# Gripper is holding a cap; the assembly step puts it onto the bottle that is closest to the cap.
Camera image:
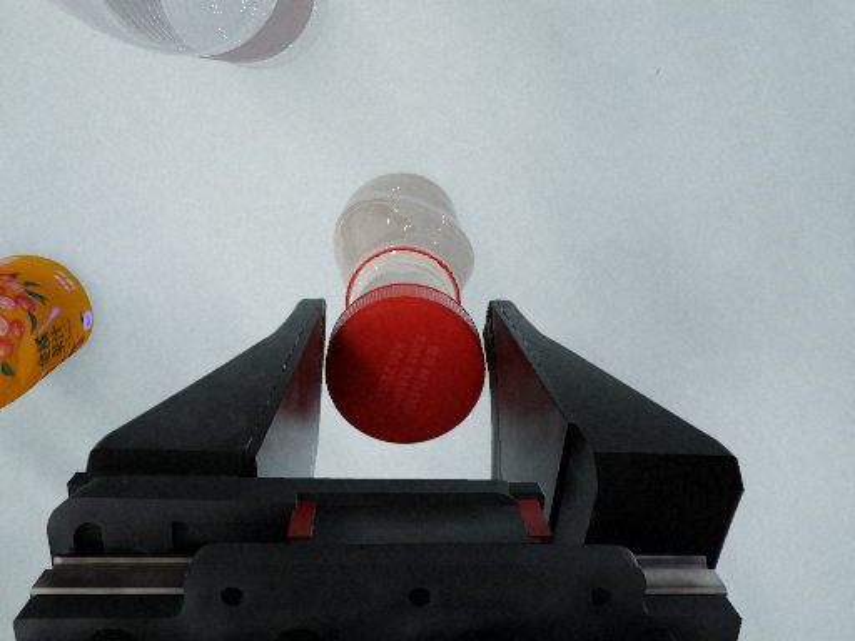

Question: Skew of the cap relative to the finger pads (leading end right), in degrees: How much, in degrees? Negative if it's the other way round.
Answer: 0

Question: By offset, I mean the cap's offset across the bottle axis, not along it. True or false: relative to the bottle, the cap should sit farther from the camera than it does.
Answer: True

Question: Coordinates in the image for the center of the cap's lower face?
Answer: [405, 356]

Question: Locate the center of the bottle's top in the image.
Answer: [402, 315]

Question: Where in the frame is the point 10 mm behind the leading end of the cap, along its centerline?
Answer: [405, 372]

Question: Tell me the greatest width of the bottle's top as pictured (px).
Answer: 103 px

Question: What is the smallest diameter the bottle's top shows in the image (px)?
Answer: 96 px

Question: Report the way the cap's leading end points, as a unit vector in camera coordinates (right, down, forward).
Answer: [-0.04, -0.34, 0.94]

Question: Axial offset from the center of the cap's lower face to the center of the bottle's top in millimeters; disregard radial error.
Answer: 46.4 mm

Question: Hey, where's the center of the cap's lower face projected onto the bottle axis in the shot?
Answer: [399, 376]

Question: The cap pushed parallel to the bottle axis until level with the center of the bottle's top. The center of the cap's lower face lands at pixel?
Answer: [407, 298]

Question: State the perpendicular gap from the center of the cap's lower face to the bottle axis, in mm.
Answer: 6.0 mm
